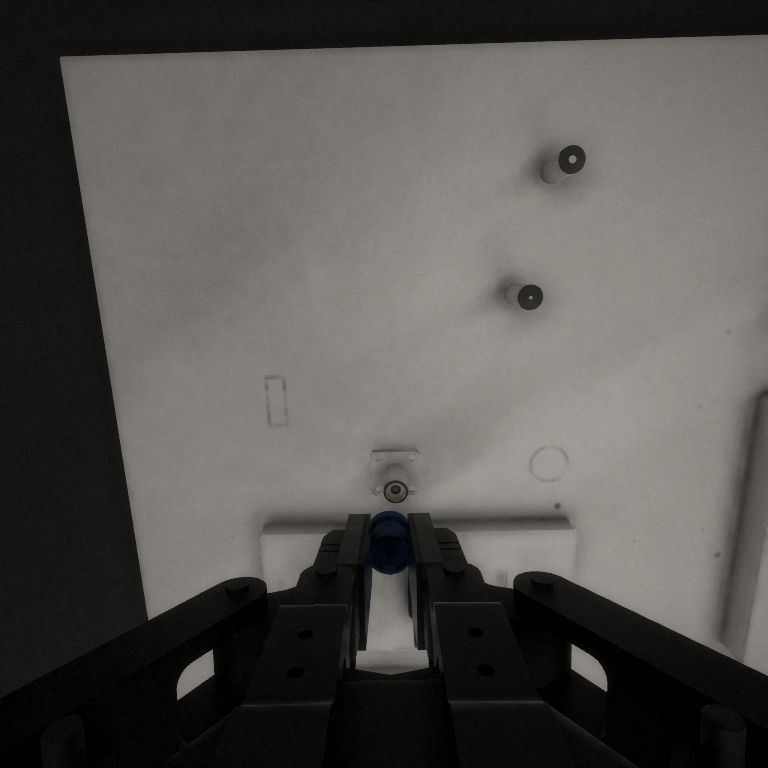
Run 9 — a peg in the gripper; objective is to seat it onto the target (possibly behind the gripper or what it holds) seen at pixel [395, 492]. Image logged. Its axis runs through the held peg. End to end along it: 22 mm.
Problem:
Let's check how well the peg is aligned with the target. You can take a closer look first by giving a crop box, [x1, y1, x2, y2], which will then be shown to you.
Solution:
[310, 440, 440, 570]
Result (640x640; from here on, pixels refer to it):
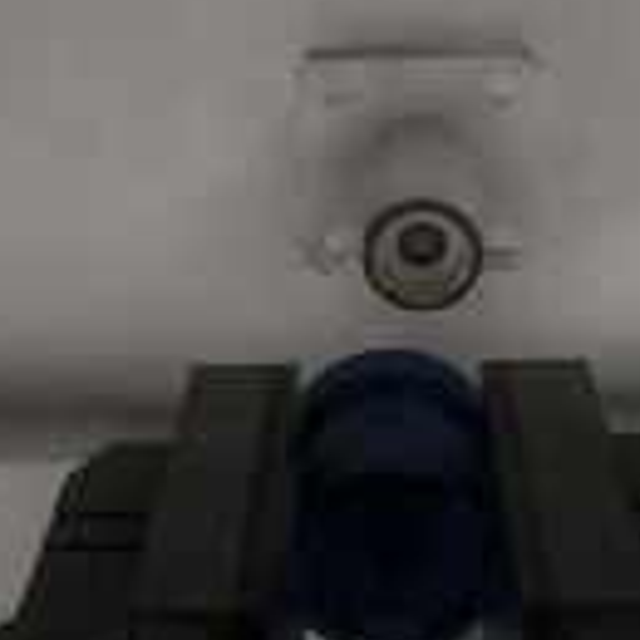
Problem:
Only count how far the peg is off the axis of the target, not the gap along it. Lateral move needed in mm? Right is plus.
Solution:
2 mm
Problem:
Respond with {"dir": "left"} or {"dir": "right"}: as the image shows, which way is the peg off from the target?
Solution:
{"dir": "left"}
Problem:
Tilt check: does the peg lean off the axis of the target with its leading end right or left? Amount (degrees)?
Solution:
1° left
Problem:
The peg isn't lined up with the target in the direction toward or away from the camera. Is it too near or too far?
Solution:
Too far
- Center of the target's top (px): [422, 258]
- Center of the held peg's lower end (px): [390, 442]
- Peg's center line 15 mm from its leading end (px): [393, 569]
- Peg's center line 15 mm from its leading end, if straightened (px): [391, 571]
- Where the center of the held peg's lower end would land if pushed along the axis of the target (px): [390, 388]
